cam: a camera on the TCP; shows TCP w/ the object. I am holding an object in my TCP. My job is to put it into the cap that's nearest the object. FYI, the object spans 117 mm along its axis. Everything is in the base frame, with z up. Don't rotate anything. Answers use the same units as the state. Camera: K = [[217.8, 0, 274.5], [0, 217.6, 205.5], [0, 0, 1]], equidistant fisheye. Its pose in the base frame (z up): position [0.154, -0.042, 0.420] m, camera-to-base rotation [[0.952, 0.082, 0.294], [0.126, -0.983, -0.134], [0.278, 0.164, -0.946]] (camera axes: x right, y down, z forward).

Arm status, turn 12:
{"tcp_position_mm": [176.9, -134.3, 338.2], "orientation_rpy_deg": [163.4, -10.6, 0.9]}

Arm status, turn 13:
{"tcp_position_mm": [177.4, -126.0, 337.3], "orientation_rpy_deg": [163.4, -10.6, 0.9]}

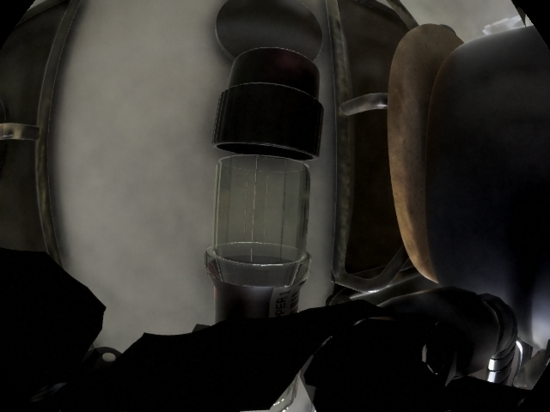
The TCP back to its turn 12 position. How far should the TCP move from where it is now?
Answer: [-0.5, -8.3, 0.9]
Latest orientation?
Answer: [163.4, -10.6, 0.9]
